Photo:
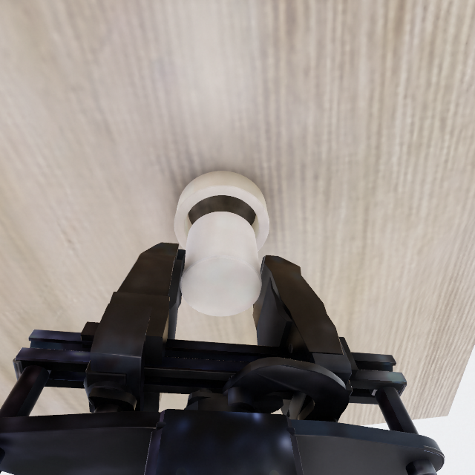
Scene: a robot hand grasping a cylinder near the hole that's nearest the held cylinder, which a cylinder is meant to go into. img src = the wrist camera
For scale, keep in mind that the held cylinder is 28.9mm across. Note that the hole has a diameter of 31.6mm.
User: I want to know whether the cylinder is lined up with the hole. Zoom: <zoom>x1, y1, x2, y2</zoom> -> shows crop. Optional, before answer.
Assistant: <zoom>140, 170, 320, 350</zoom>
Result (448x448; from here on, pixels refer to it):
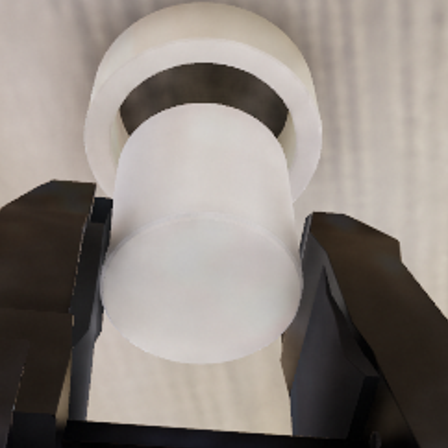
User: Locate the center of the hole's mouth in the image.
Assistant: (204,146)
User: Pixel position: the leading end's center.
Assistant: (202,176)
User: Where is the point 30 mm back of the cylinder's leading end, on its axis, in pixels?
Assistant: (202,294)
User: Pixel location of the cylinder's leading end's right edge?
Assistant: (287,176)
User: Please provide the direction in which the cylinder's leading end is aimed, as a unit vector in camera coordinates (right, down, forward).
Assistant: [-0.03, -0.55, 0.83]
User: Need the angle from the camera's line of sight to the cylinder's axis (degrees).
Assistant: 34.1 deg
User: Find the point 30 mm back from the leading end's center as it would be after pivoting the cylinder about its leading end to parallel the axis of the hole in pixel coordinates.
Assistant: (202,296)
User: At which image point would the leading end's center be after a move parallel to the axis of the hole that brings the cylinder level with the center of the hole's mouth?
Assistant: (203,163)
